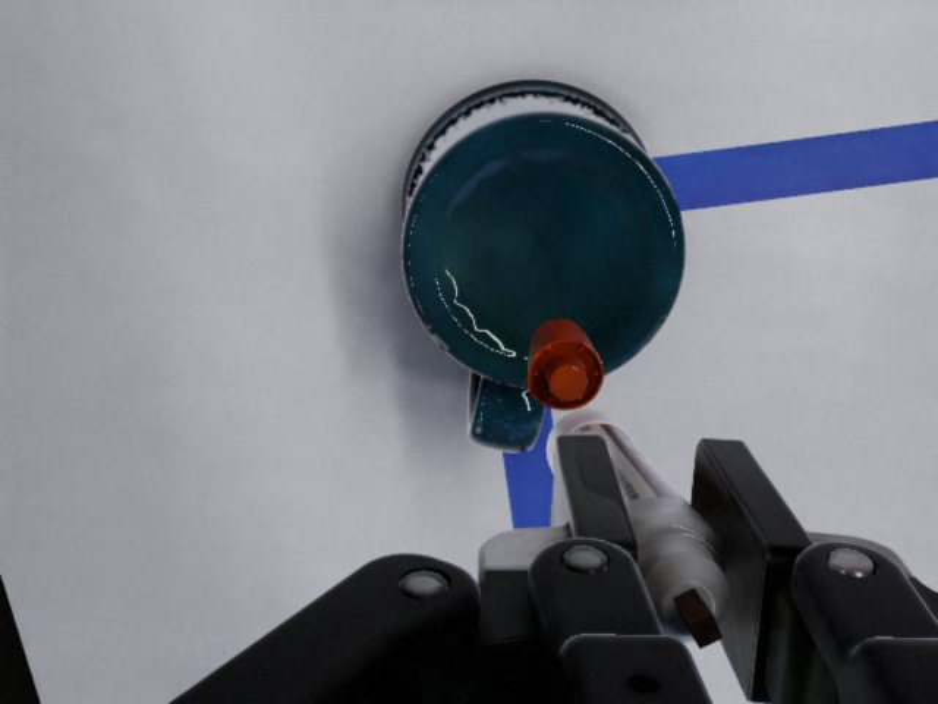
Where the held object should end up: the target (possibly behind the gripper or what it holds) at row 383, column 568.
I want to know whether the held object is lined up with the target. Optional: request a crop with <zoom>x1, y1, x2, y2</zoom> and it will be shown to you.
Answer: <zoom>460, 310, 660, 510</zoom>
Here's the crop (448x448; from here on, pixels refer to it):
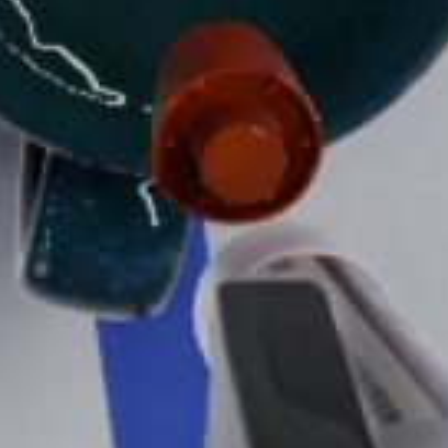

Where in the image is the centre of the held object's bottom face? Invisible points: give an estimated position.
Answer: (285, 311)

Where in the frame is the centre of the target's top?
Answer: (242, 164)

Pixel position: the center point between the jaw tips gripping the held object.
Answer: (412, 419)

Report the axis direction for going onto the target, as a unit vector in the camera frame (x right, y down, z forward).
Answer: [0.00, -0.32, 0.95]

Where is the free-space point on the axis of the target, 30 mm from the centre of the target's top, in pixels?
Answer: (270, 273)

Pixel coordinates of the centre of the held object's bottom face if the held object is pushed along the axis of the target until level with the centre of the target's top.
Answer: (260, 218)

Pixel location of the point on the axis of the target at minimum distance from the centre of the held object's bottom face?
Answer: (265, 253)

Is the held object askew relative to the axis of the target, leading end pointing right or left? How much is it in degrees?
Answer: left, 4°

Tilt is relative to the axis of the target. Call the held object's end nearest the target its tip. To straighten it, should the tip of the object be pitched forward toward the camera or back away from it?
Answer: The tip should be pitched forward toward the camera.

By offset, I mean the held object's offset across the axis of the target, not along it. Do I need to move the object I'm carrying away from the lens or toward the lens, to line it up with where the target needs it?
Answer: I need to move it toward the lens.
